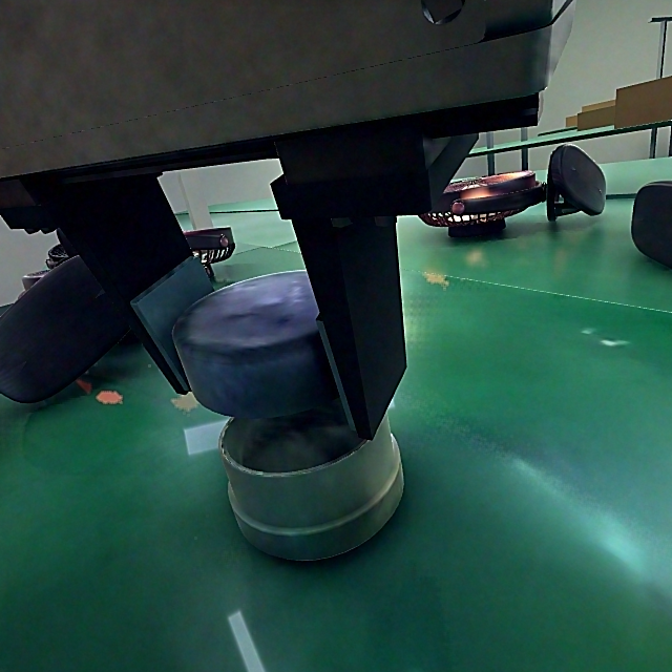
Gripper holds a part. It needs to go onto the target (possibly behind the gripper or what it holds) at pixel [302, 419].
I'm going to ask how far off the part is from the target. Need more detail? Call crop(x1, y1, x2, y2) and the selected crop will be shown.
crop(150, 270, 450, 570)
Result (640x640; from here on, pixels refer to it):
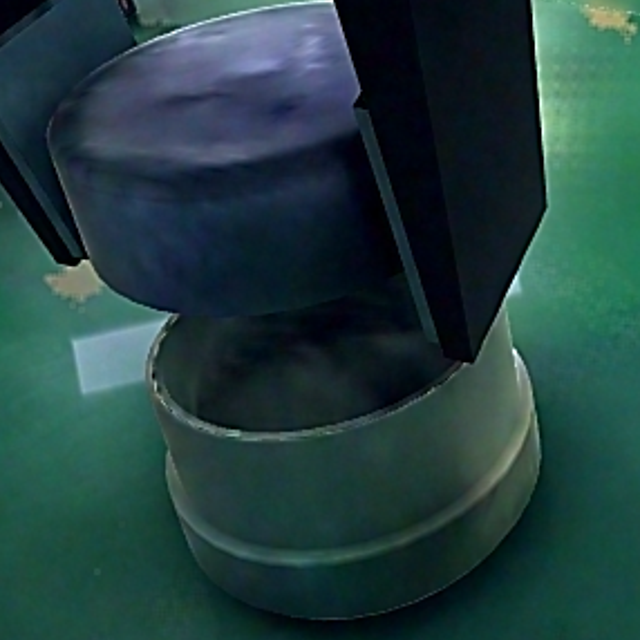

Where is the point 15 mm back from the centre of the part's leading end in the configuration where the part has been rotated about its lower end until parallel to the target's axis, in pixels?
(265, 99)

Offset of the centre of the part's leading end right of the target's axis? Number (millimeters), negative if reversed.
0

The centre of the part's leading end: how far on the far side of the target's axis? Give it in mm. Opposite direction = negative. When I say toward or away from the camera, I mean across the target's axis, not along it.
4

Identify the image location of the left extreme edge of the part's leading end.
(87, 237)

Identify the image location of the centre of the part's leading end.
(288, 188)

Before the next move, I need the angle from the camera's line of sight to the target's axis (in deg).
58

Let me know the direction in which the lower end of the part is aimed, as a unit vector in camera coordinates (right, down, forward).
[0.14, 0.88, 0.46]

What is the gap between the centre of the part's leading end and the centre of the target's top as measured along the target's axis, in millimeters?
22

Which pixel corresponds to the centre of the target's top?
(324, 318)

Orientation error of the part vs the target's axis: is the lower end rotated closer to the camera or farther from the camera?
Farther

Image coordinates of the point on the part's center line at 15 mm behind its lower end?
(268, 102)

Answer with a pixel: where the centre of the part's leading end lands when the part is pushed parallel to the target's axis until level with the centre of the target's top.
(319, 306)
